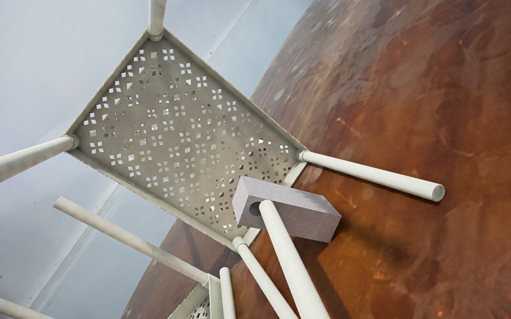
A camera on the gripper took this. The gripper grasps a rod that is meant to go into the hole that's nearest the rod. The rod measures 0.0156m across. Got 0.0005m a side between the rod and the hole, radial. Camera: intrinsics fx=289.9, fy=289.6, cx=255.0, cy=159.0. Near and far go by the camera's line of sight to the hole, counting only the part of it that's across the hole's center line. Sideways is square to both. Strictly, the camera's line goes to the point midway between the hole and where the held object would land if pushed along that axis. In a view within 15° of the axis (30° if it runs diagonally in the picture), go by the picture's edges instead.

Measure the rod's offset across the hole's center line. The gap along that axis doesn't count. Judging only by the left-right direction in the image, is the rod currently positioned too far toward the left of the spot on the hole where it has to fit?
No

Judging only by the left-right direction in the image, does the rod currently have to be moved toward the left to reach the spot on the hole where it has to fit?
Yes

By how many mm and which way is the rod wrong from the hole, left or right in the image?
9.7 mm right
